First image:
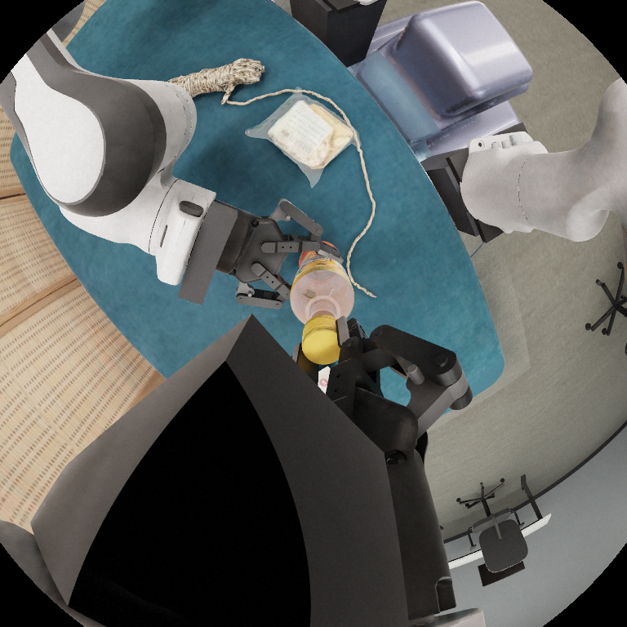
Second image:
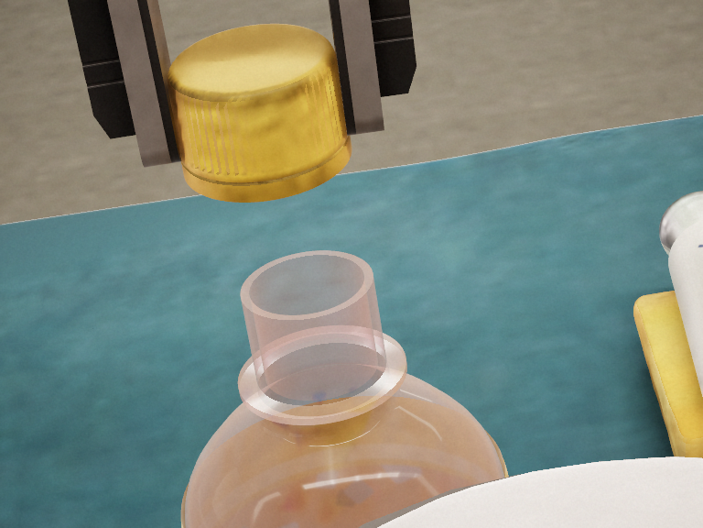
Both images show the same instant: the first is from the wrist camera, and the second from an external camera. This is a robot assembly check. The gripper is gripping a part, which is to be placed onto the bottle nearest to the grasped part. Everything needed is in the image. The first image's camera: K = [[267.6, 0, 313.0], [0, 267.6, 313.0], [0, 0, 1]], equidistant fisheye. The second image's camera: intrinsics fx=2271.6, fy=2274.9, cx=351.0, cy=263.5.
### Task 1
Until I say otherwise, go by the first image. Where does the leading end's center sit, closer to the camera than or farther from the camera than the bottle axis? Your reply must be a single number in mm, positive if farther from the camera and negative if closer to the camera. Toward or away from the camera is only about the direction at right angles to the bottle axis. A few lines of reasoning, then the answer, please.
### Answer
The first image: leading end at (323, 333), bottle at (323, 322)
The second image: leading end at (267, 159), bottle at (306, 283)
Let g be the gap along the axis, d the offset away from the first image's camera, and s the offset to the right in the first image
s ≈ -0.1 mm
In the first image it looks 8.4 mm out along the axis: 0.46 g + 0.89 d = 8.4
In the second image it looks 23.1 mm out along the axis: 0.87 g + 0.4 d + 0.29 s = 23.1
Solving: g = 29.2 mm, d = -5.6 mm
So: -5.6
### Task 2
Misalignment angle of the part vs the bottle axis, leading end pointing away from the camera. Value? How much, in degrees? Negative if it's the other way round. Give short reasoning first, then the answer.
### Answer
If it were straight, the part would be seen about 30° from end-on
It's seen about 29° from end-on
Its back end leans 30 - 29 = 1° closer to the camera, so its leading end points farther from the camera
So: 1
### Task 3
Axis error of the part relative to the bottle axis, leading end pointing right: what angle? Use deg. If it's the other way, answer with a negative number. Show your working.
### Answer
Leading end at (323, 333)
20 mm back along its center line: (323, 347)
If it were straight, that would be at (323, 348)
The difference has a component of 0.2 px left
At about 1.48 px/mm, that's 0.2 / 1.48 = 0.1 mm
Its back end leans asin(0.1 / 20) = 0° that way
So: 0
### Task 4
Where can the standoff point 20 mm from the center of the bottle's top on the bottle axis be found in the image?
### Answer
(323, 333)
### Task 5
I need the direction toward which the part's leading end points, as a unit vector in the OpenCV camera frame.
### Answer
[0.03, -0.41, 0.91]
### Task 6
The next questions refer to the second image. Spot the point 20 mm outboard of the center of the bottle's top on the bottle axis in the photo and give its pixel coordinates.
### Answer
(291, 190)
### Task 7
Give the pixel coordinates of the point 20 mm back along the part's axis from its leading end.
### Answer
(249, 59)
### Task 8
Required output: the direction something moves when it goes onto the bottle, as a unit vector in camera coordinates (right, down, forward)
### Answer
[0.13, 0.86, 0.49]
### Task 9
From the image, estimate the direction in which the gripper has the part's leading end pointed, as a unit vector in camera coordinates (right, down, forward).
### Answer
[0.14, 0.85, 0.51]
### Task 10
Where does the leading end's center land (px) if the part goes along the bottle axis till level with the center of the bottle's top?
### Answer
(291, 299)
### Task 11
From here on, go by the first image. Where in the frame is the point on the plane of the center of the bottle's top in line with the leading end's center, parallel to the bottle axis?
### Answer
(323, 316)
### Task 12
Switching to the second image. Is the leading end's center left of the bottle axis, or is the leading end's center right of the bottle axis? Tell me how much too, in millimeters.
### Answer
Left, 3.3 mm
